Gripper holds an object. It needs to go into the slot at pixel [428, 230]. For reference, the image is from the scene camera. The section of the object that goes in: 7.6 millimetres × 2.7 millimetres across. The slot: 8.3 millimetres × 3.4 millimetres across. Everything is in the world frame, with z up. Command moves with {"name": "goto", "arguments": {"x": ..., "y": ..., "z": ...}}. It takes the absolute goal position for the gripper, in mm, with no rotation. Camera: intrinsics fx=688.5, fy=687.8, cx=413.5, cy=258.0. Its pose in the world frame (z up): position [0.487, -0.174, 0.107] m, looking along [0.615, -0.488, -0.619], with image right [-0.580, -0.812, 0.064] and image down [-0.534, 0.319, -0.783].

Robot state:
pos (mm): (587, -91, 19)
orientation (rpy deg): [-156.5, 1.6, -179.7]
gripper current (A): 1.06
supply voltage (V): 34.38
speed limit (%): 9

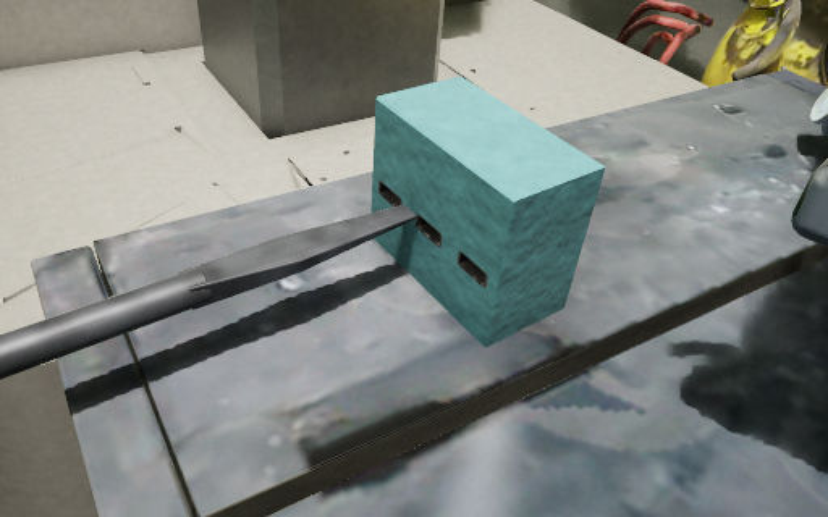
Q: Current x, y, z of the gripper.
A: (587, -91, 19)
